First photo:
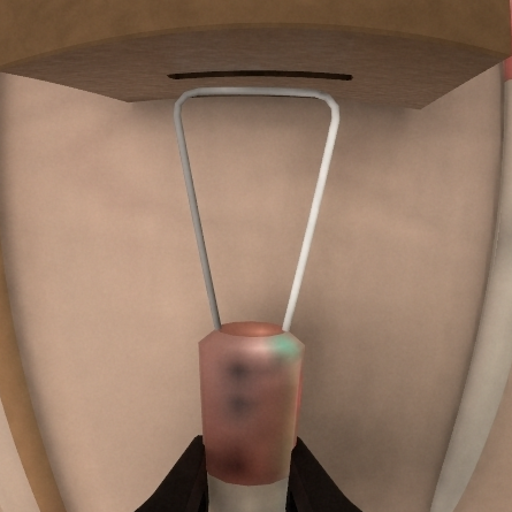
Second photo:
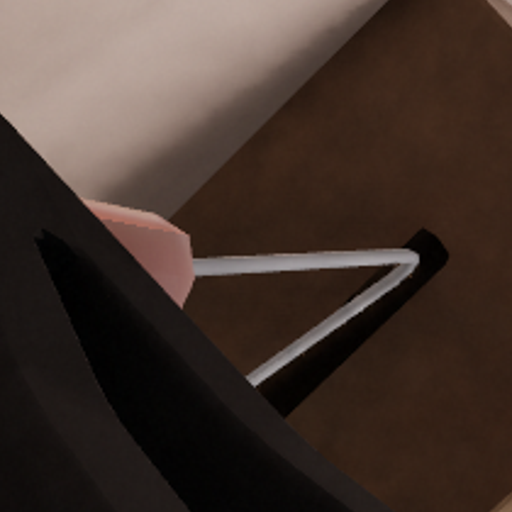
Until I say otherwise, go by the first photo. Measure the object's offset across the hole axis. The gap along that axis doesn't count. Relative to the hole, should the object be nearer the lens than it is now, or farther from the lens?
Nearer
